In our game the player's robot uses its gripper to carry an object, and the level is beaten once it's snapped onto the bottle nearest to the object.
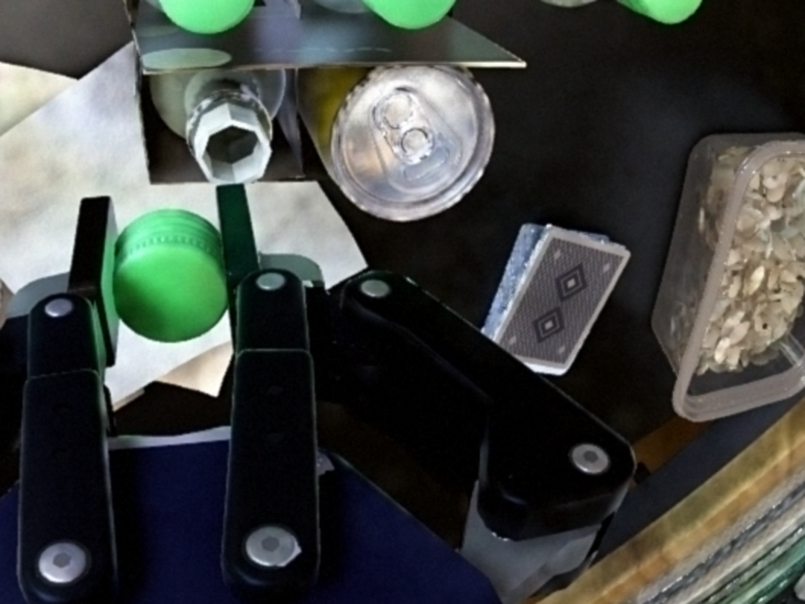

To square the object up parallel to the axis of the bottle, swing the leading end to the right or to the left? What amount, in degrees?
0 deg

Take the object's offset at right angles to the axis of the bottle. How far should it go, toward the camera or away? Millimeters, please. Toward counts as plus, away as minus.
+4.0 mm

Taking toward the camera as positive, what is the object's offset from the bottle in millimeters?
-4.0 mm

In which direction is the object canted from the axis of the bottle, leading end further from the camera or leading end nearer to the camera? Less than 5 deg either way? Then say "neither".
neither
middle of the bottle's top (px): [233, 154]
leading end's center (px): [170, 256]
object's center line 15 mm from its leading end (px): [171, 292]
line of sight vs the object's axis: 30 deg
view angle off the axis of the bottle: 23 deg
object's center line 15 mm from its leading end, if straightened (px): [170, 291]
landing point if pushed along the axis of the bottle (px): [168, 175]
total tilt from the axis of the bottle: 0 deg
